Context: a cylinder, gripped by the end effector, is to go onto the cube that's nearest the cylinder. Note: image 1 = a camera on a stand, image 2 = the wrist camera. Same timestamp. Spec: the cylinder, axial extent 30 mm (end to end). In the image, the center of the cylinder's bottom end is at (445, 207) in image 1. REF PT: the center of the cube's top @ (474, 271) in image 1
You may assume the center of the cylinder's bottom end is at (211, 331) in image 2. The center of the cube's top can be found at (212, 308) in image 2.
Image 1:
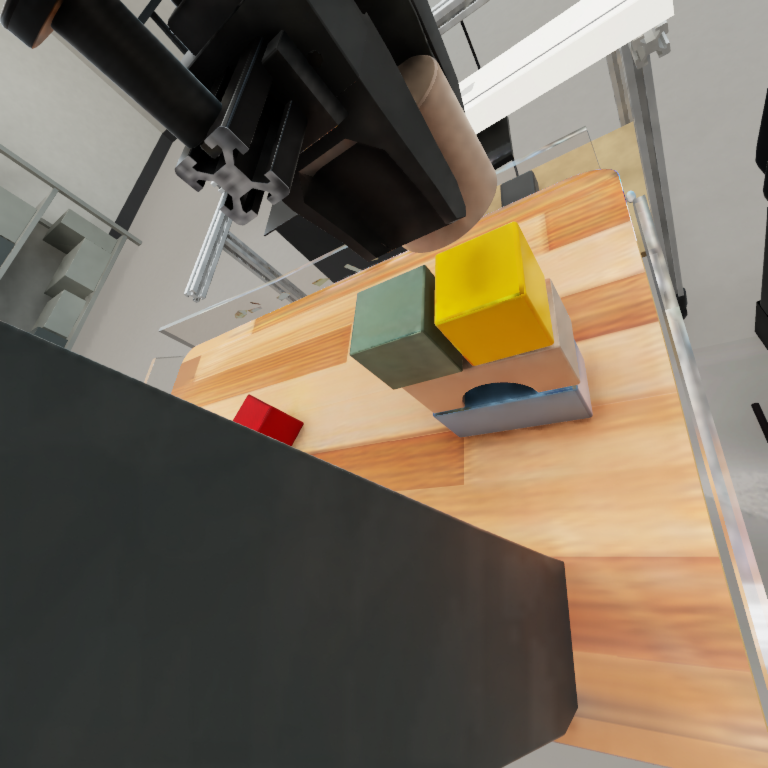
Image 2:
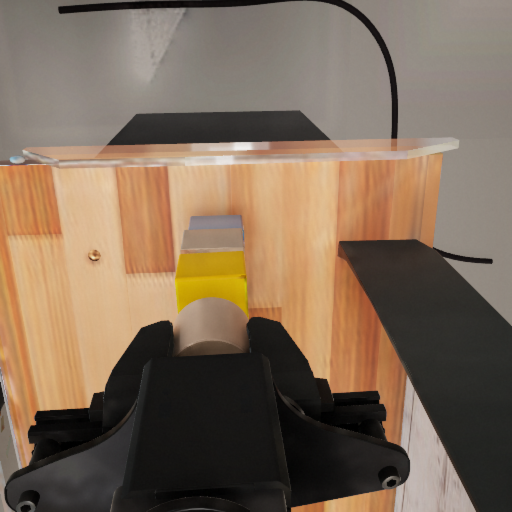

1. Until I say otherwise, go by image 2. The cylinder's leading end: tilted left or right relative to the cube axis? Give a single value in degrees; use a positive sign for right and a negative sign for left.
-1
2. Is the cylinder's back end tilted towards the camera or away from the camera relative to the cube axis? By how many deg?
Away, 1°
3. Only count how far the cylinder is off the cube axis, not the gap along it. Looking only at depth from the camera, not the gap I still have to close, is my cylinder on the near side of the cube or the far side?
It's on the near side.
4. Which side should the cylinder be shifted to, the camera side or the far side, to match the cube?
The far side, 3.2 mm.
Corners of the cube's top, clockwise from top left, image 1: (433, 254), (515, 217), (525, 293), (432, 325)
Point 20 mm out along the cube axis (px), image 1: (443, 226)
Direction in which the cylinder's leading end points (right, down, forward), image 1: [0.58, 0.42, 0.70]
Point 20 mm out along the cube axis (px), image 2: (212, 332)
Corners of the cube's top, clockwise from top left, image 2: (173, 279), (247, 275), (249, 336), (179, 340)
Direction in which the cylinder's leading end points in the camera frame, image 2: [-0.07, -0.38, 0.92]
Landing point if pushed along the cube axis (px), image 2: (212, 301)
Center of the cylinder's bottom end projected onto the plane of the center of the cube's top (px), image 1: (484, 267)
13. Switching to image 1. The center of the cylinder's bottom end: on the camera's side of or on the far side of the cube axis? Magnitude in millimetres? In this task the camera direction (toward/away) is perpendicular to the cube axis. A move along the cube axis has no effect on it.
Camera's side, 1.1 mm
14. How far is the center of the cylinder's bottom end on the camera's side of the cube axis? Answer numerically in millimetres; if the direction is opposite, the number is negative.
+1.1
